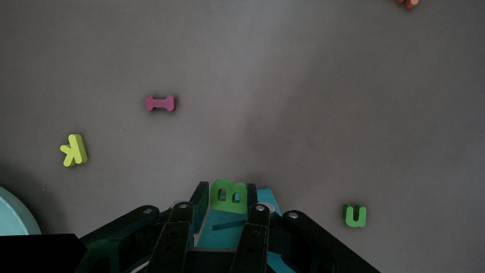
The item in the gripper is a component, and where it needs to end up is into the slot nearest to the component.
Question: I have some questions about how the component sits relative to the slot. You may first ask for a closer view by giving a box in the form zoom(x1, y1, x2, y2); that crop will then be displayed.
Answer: zoom(190, 150, 290, 250)
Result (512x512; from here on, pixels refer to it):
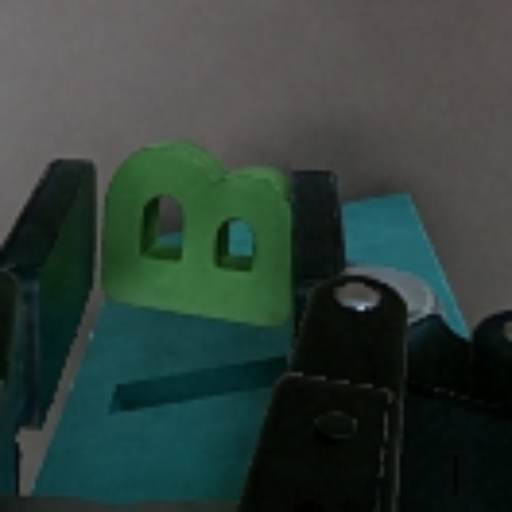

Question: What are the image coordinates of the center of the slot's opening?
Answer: [210, 382]

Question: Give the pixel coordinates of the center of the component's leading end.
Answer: [199, 306]

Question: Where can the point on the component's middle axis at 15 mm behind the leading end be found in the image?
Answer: [206, 211]

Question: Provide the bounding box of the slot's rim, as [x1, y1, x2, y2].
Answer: [107, 351, 310, 414]

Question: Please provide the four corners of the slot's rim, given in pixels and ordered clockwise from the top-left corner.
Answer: [116, 384], [307, 351], [310, 379], [107, 414]

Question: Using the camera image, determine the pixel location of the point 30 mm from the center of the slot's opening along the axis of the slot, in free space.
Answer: [176, 201]

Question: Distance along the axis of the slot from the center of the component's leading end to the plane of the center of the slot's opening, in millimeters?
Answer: 13.2 mm

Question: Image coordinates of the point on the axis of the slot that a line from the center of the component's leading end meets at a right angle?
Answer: [195, 303]

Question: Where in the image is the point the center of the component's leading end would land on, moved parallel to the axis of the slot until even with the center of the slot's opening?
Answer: [214, 386]

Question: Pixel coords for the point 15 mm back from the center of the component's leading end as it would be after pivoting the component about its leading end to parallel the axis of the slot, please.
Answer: [182, 214]

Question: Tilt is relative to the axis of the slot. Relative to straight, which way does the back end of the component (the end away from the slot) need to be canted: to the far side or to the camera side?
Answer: Camera side

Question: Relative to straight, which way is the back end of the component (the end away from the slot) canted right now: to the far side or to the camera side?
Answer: Far side

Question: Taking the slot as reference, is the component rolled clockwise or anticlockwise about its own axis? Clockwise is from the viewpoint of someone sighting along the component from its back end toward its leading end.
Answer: clockwise

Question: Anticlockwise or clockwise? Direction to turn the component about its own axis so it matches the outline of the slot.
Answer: anticlockwise

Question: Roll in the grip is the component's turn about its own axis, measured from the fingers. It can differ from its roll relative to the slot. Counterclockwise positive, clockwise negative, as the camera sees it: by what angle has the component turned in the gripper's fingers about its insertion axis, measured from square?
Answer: -13°

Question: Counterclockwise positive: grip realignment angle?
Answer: +13°
